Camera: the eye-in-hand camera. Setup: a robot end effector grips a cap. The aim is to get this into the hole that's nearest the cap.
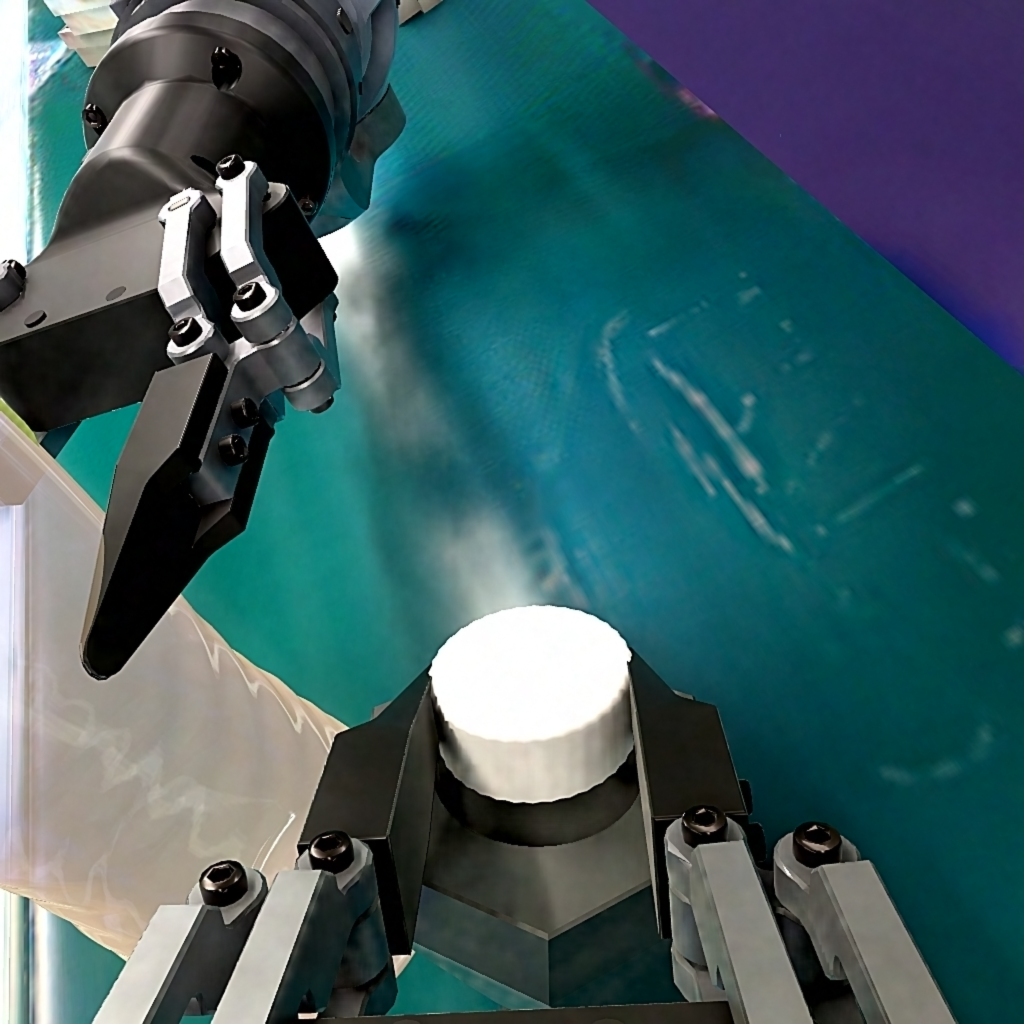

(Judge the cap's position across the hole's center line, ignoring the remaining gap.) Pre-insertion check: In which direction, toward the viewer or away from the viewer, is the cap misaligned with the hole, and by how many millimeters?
Away from the viewer, 1.9 mm
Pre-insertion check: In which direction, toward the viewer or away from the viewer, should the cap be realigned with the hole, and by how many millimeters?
Toward the viewer, 1.9 mm
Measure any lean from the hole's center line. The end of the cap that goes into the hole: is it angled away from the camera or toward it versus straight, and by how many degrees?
Away from the camera, 2°
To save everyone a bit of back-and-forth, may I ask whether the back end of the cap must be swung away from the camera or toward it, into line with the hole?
Away
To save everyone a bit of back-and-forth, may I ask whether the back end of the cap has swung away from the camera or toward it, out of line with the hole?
Toward
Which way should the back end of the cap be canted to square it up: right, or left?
It should be canted right.
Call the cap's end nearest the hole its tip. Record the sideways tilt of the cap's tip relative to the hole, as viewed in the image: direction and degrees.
Right, 5°
